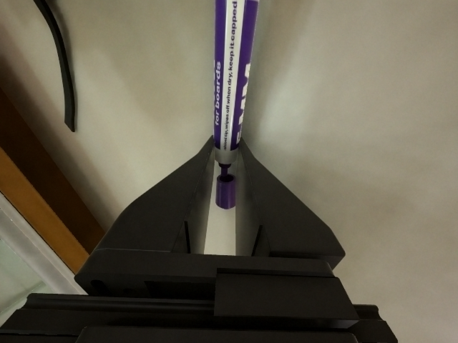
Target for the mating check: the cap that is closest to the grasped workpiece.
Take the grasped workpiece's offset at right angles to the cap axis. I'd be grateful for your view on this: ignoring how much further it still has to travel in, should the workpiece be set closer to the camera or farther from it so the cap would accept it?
closer
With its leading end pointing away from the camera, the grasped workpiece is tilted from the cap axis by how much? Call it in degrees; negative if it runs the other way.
14
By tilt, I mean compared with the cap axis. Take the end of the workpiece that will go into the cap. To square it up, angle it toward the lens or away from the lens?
Toward the lens
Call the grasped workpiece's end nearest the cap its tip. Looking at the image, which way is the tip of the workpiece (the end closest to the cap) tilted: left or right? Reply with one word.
left
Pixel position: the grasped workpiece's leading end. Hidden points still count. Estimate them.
(223, 175)
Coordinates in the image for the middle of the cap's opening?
(226, 178)
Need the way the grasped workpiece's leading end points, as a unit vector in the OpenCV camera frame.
[-0.07, 0.72, 0.69]
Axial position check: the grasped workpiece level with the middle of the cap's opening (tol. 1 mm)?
yes
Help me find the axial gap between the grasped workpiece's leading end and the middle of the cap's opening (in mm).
1 mm
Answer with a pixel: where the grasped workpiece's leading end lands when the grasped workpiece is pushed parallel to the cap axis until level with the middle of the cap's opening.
(223, 176)
